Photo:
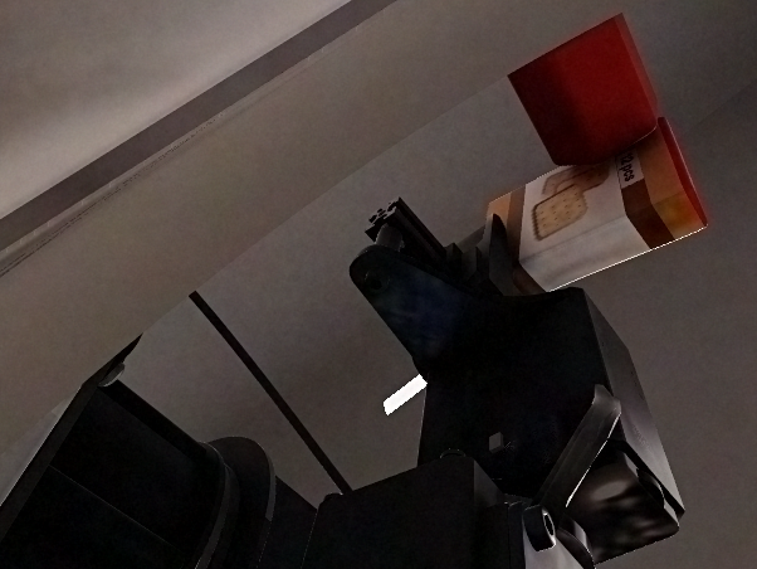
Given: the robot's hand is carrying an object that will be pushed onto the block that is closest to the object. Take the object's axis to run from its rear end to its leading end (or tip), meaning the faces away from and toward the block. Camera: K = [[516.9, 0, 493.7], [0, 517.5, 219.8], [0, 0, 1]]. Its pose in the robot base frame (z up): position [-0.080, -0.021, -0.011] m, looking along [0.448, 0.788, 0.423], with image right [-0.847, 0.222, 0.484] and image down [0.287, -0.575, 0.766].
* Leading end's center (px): (568, 195)
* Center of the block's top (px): (606, 134)
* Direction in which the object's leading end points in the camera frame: [-0.56, -0.71, -0.42]
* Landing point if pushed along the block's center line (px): (561, 183)
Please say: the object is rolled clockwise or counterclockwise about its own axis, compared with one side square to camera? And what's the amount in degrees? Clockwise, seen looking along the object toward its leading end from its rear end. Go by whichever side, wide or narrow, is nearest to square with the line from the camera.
Counterclockwise, 18°
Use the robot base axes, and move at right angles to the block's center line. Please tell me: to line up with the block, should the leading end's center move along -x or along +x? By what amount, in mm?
-x, 14 mm
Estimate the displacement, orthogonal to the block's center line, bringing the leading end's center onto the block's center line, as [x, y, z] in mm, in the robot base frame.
[-14.4, 25.3, 0.0]
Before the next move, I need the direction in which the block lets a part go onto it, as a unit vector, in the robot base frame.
[0.00, 0.00, -1.00]
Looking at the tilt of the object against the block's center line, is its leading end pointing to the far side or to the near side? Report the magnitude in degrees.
Near side, 1°
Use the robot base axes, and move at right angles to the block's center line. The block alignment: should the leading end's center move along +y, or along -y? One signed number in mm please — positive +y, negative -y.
25
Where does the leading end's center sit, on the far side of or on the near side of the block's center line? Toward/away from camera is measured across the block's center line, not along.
Near side
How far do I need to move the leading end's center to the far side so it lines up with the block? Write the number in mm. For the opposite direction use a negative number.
20
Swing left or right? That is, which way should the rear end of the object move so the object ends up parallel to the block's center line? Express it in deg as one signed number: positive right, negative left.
-5
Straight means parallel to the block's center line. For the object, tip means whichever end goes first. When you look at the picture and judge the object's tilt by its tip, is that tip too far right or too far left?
The tip is too far left.
